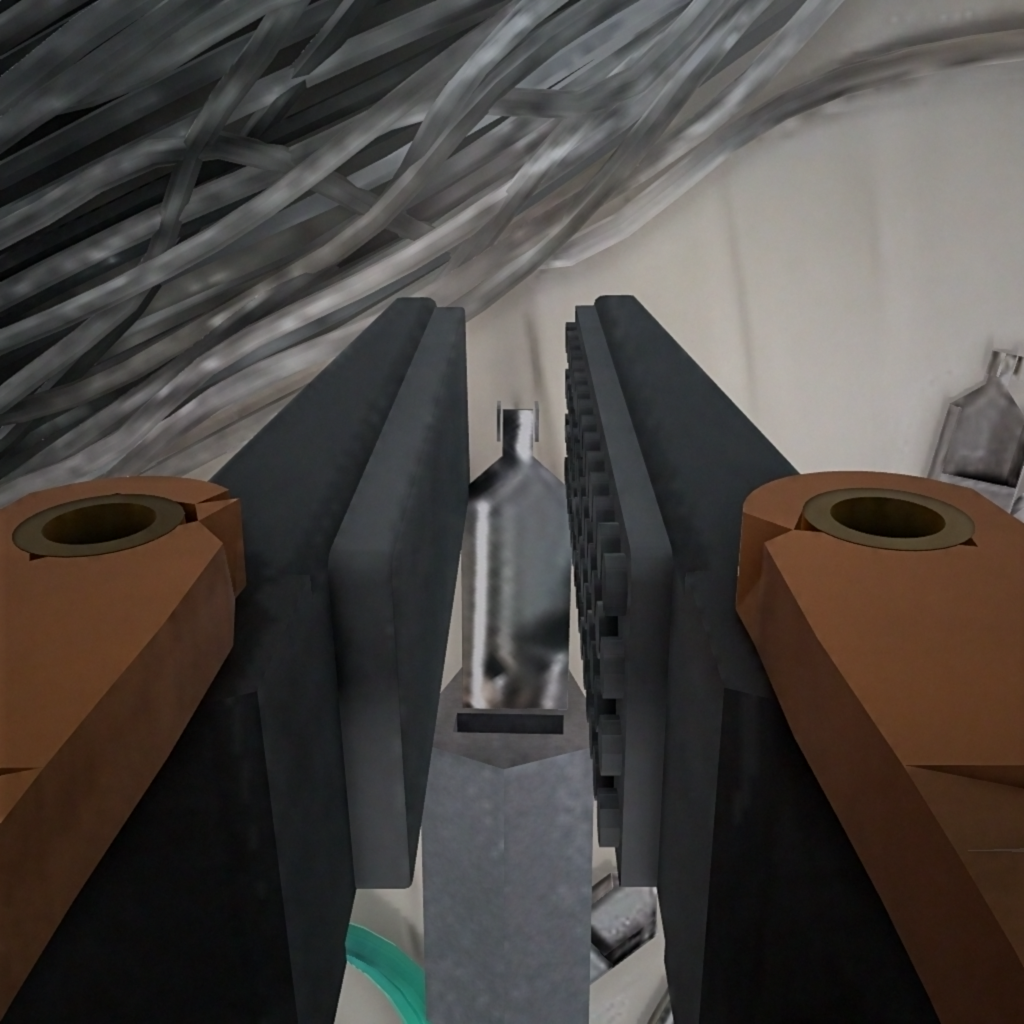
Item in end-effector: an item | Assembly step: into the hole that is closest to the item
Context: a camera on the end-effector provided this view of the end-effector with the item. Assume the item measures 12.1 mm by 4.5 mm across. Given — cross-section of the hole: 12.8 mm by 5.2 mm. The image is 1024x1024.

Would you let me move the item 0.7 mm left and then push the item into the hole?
No. Tilt the item's back end 4° to the far side, pivoting on its leading end. Twist it 3° clockwise, as seen from its back end. Then make that move, and slide it straight in.
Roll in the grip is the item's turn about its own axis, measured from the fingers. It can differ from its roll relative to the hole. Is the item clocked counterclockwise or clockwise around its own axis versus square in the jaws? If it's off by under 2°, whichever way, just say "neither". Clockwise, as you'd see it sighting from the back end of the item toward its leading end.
neither
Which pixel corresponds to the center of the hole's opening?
[509, 723]
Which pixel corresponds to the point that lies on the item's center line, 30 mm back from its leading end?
[517, 451]
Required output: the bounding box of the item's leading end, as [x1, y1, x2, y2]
[462, 690, 567, 709]
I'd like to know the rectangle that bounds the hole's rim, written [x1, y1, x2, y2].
[452, 712, 563, 734]
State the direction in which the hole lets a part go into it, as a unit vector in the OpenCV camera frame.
[0.00, 0.97, 0.24]
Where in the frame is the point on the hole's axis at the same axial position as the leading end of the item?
[509, 701]
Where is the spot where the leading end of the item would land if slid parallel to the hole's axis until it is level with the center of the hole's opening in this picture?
[515, 721]
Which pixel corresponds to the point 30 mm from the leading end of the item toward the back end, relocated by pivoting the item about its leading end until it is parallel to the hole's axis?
[515, 446]
